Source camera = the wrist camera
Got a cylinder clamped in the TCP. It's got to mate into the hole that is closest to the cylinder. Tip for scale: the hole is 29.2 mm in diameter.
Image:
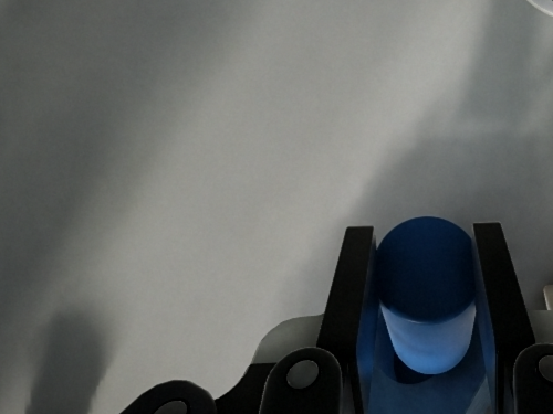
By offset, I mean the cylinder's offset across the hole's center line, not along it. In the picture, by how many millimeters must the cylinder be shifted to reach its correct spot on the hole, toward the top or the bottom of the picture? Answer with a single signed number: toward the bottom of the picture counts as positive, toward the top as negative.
+1.3 mm
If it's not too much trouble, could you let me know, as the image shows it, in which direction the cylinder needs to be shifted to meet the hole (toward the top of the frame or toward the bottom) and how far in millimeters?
Toward the bottom of the frame, 1.3 mm
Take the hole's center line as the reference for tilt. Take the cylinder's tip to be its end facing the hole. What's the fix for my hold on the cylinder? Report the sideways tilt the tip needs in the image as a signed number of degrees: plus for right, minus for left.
8.3°
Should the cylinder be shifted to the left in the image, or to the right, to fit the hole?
It should be shifted to the left.
